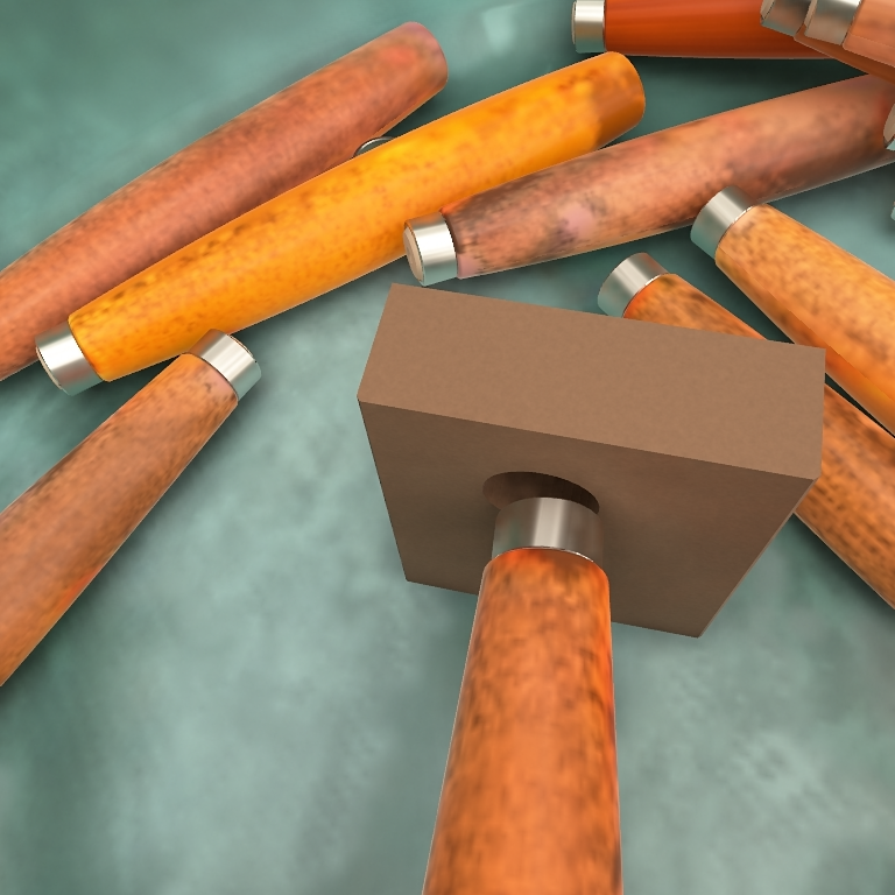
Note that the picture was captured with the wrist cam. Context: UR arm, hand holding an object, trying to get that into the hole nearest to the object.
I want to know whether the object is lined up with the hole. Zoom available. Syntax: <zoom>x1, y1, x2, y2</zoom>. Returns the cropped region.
<zoom>310, 375, 830, 895</zoom>
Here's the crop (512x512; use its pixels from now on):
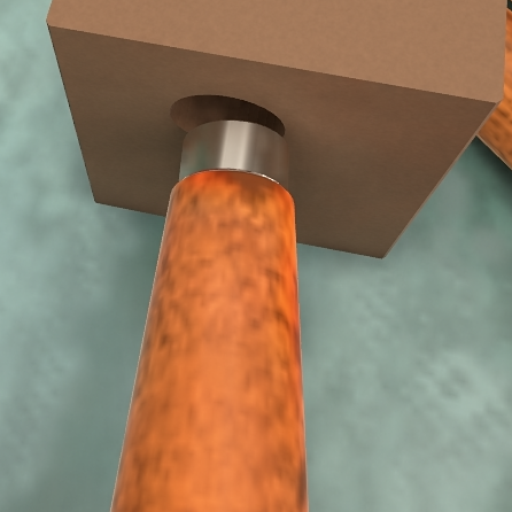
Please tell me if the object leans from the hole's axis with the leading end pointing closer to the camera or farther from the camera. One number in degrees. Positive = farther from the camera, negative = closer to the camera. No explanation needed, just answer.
7
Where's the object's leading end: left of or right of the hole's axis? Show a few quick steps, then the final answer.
Leading end at [236, 139], hole at [226, 122]
Gap along the axis ≈ 2.8 mm
Pushed straight in, it lands at [239, 124]
Its miss has a component of 12.6 px right
Scale that way ≈ 6.0 px/mm
Offset = 12.6 / 6.0 = 2.1 mm
=> Right
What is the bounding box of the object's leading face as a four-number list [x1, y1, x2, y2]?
[185, 112, 288, 164]
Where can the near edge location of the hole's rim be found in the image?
[231, 97]
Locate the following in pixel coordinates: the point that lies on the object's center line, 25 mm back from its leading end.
[225, 283]
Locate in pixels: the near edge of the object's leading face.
[241, 112]
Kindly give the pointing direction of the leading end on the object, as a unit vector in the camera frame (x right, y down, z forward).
[0.13, -0.82, 0.56]
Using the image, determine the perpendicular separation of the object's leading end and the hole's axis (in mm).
2.1
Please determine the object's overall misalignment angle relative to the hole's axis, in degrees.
9
